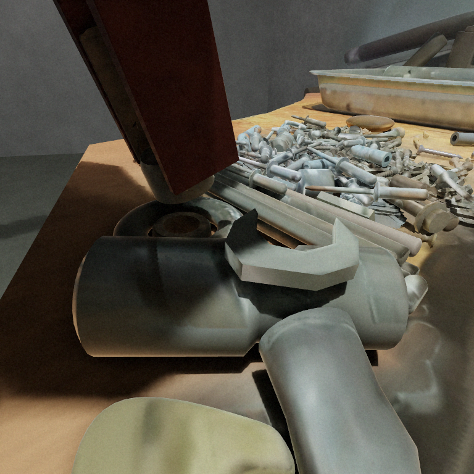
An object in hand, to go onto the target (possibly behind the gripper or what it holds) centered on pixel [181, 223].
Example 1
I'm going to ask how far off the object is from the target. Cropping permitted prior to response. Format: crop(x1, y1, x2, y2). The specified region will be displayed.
crop(110, 130, 250, 270)
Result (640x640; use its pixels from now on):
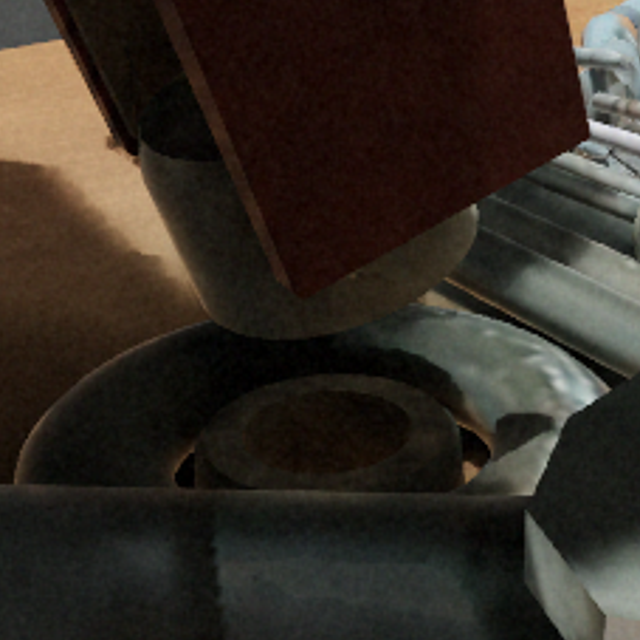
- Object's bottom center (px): [338, 249]
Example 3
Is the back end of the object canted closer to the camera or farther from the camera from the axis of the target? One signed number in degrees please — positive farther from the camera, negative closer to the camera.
-8
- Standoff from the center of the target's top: 15.3 mm
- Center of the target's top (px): [328, 430]
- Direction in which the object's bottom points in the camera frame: [0.20, 0.72, 0.67]
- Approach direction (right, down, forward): [-0.02, 0.85, 0.53]
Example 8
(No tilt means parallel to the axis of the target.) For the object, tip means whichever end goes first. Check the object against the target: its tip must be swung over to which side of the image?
Left
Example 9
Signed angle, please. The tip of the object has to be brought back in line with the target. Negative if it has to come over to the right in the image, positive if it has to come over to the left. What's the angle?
15°
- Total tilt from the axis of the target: 17°
